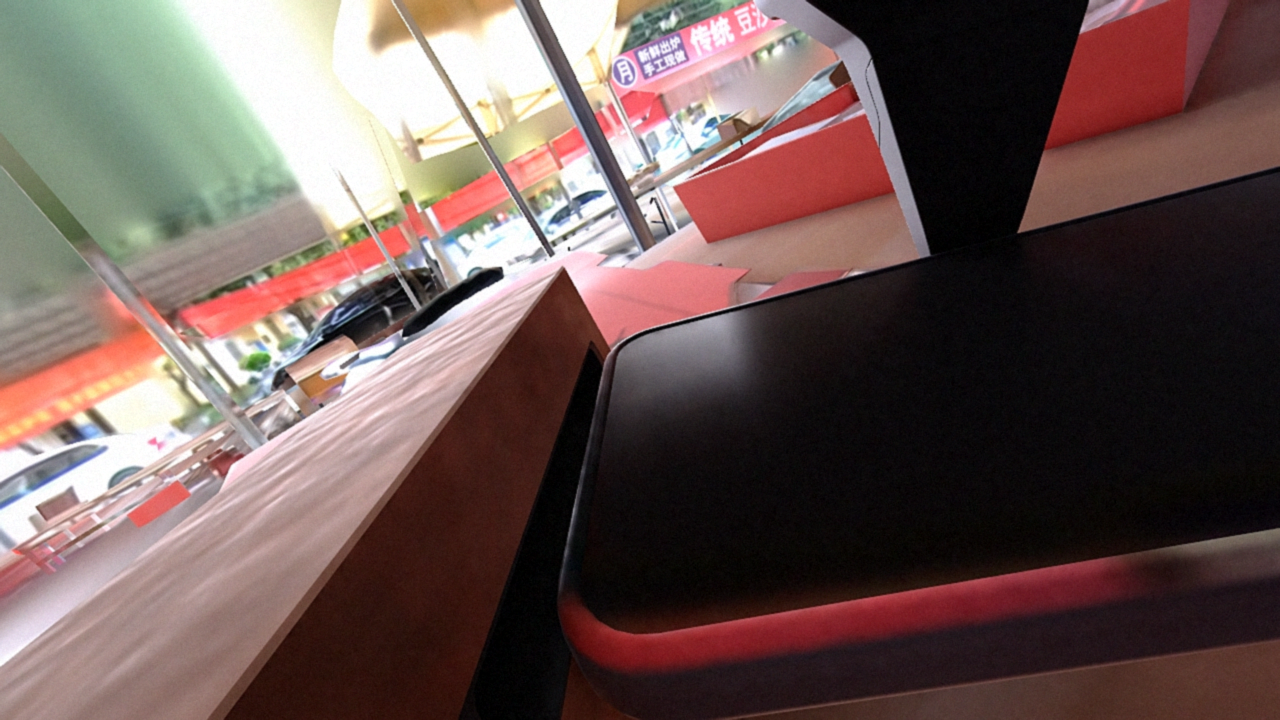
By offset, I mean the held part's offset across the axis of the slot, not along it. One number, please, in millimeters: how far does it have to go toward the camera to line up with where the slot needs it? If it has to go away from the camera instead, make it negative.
+1.7 mm
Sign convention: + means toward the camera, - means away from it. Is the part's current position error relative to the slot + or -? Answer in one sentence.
The error is -.
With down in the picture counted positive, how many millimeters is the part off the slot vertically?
-0.8 mm
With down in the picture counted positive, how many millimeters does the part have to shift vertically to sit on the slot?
0.8 mm
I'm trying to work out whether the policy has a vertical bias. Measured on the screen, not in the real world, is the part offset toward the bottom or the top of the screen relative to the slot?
Top
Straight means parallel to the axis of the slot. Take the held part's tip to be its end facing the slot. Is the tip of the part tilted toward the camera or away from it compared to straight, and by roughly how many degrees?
Toward the camera, 5°
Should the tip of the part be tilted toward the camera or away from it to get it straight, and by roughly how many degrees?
Away from the camera, 5°
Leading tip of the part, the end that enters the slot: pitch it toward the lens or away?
Away
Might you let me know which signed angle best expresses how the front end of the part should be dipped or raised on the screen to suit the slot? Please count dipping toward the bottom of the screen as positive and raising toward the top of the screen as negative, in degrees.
+9°
